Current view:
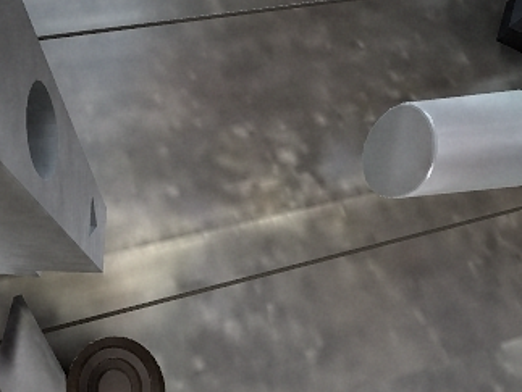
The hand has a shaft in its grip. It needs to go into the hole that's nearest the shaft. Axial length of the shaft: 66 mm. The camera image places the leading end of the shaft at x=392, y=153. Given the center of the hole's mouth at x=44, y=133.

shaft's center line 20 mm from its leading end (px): x=495, y=144
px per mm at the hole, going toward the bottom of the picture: 4.7
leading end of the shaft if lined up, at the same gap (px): x=412, y=124
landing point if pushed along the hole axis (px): x=51, y=158
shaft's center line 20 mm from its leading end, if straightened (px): x=502, y=152
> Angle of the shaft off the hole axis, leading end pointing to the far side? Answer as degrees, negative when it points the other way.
-5
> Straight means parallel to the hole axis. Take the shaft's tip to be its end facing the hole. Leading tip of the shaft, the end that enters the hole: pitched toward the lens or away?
Toward the lens
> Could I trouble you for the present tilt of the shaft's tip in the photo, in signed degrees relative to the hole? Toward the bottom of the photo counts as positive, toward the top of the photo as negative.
+4°
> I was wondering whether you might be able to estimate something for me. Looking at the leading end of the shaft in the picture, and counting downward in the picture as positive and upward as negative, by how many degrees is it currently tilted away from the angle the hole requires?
+4°
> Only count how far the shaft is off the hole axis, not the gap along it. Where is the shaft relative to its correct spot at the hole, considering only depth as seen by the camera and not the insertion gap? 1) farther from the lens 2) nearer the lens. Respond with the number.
1
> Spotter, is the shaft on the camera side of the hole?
No
